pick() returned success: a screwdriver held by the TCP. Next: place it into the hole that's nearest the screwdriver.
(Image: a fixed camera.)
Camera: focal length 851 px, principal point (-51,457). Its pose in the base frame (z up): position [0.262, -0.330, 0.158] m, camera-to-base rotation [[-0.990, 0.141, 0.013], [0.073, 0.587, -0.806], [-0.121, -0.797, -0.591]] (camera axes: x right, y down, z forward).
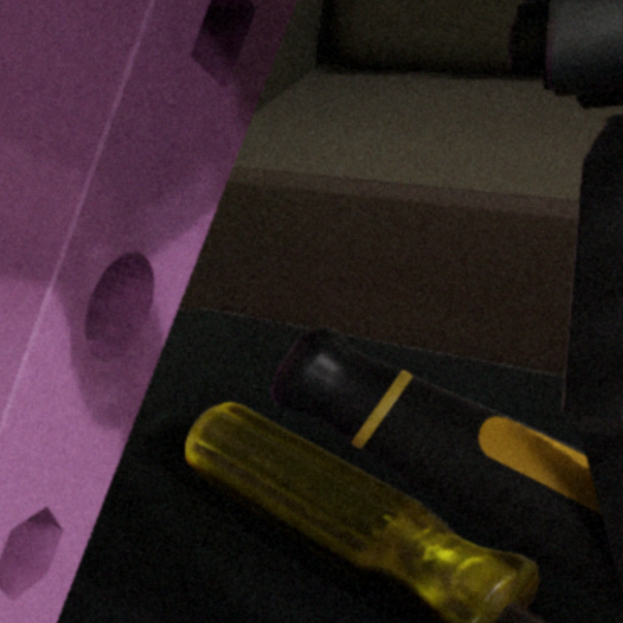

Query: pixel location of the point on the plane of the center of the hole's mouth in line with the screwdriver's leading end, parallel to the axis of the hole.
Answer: (133,310)
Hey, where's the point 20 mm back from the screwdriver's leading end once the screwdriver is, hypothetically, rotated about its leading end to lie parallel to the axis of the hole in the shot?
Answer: (432,403)
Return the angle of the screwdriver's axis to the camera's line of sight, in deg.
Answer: 84.3
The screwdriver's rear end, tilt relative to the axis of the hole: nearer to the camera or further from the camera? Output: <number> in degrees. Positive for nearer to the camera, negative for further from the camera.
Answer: -16.0
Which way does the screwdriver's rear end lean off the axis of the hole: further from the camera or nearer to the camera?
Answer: further
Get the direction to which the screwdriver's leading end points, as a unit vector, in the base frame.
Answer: [0.69, -0.65, 0.32]
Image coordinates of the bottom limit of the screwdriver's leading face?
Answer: (264,394)
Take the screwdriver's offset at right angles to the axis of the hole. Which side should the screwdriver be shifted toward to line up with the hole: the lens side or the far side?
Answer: the lens side
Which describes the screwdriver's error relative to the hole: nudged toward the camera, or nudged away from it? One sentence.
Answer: It's nudged away from the camera.
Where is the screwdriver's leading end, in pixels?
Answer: (288,358)
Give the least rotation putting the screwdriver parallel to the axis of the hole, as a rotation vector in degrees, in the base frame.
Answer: [14, 12, -7]
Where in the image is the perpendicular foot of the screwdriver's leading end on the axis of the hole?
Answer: (276,357)
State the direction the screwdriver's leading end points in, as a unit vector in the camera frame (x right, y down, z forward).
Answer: [-0.77, -0.54, 0.35]
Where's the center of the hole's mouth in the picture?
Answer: (120,308)
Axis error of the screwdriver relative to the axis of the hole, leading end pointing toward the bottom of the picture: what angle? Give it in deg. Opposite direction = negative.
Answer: -11.7
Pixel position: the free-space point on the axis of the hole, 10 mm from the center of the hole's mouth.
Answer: (173,325)
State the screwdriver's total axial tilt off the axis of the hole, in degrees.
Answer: 19.7
